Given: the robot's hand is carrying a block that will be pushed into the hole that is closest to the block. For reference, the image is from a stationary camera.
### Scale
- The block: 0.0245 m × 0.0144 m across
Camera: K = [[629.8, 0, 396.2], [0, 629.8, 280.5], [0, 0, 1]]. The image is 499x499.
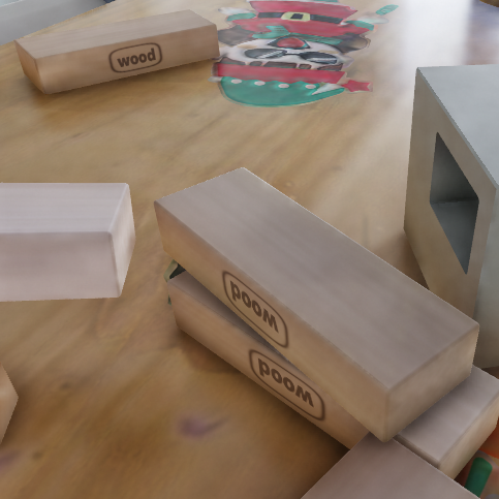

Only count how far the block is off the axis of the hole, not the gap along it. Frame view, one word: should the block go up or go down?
up
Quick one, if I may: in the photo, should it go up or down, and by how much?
Up, 2 mm
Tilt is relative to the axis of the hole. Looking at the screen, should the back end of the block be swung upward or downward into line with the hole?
downward
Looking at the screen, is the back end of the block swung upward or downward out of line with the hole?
upward
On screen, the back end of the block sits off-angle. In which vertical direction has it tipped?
Up
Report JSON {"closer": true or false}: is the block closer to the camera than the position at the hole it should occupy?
{"closer": false}
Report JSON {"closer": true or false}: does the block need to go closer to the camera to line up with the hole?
{"closer": true}
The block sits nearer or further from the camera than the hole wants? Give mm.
Further, 3 mm.
